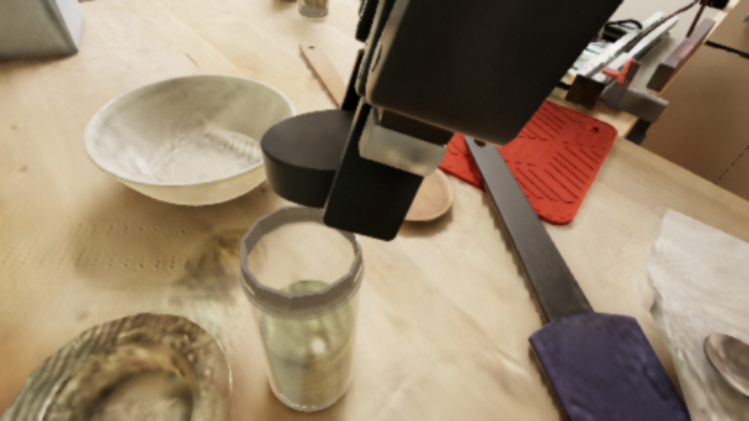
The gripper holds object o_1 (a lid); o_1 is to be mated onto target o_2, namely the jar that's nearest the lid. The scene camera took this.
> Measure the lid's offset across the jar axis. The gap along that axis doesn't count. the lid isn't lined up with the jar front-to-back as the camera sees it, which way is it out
back, away from the camera
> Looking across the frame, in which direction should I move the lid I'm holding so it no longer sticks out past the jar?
To the left.
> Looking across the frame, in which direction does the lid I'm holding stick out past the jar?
To the right.
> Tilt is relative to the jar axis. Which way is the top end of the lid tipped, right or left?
It's tipped left.
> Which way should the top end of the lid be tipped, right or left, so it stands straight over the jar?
It should be tipped right.
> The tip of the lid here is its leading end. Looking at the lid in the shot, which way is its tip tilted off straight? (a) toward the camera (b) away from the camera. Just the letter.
a
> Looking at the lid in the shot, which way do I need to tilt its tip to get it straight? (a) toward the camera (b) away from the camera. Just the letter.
b
